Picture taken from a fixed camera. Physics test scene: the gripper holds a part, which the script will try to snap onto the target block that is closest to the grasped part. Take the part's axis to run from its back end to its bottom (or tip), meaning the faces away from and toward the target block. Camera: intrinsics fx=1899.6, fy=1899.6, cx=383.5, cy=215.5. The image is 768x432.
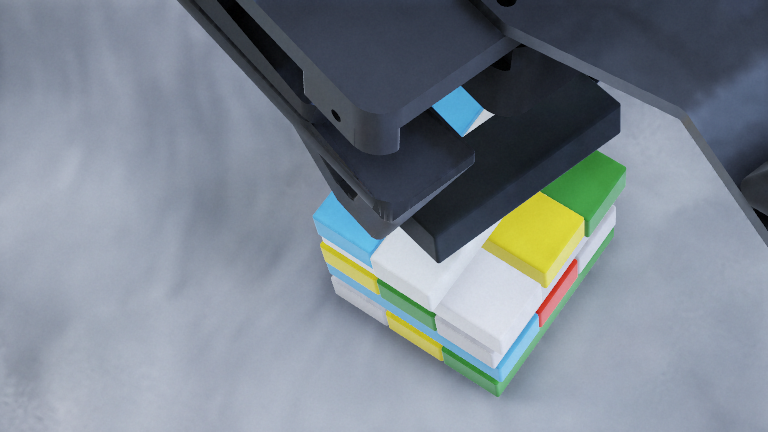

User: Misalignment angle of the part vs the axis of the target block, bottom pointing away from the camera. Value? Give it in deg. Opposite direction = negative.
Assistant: -11.7
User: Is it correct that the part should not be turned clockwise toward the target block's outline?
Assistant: Yes
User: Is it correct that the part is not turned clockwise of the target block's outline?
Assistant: No
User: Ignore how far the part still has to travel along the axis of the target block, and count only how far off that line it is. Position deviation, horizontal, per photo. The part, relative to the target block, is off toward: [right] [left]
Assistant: Left
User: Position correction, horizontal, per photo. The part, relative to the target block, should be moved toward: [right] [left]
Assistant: Right
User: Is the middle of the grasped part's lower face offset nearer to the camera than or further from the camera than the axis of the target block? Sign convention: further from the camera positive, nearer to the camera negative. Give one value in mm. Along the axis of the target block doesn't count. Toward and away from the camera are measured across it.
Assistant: 0.8
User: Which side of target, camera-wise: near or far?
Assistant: Far.
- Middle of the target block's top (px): (536, 228)
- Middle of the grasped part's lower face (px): (506, 175)
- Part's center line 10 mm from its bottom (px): (504, 146)
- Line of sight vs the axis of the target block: 23.5 degrees
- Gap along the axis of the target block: 27.6 mm
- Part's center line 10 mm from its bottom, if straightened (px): (504, 155)
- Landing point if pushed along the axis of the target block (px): (511, 227)
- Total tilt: 11.7 degrees
